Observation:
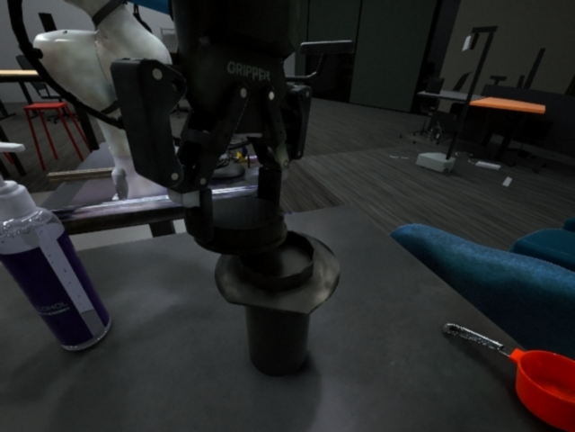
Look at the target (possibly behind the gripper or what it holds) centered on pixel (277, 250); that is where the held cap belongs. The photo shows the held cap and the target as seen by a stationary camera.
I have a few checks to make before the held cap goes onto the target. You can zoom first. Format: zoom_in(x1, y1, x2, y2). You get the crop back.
zoom_in(130, 160, 360, 390)
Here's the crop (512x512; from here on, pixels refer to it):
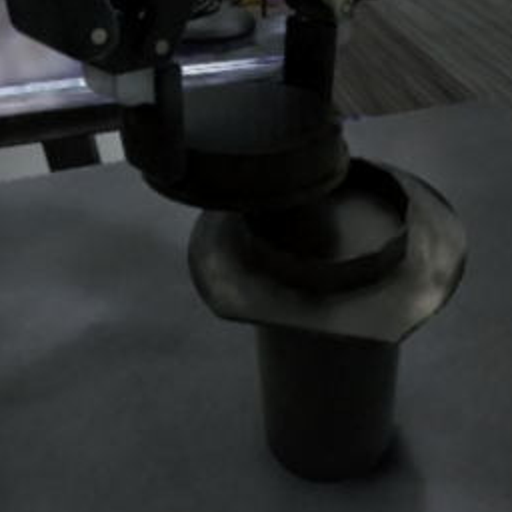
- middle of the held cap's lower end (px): [247, 159]
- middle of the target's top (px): [328, 200]
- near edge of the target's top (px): [336, 262]
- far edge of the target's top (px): [321, 152]
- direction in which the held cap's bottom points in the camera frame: [-0.07, 0.92, 0.39]
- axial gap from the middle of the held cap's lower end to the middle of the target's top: 14 mm
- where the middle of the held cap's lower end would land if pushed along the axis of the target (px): [250, 189]
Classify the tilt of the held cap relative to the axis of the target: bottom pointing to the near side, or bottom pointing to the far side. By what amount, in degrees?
near side, 7°
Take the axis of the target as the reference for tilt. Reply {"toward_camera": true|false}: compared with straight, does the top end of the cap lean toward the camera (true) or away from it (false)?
{"toward_camera": false}
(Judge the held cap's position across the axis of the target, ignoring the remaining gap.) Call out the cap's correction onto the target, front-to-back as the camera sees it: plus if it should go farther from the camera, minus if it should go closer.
-10 mm
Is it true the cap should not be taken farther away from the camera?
Yes
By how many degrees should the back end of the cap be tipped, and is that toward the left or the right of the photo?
4°, toward the left.
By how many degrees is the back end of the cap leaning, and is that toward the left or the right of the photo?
4°, toward the right.
